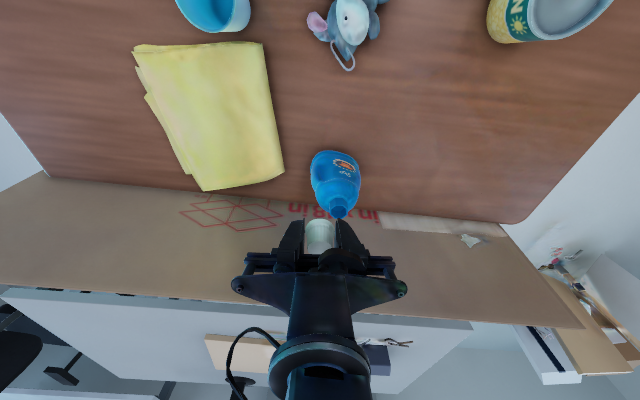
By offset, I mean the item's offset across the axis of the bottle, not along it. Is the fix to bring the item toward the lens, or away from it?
Away from the lens, 9.8 mm.
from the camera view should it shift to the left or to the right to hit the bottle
to the right
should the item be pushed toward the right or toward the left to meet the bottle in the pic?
toward the right
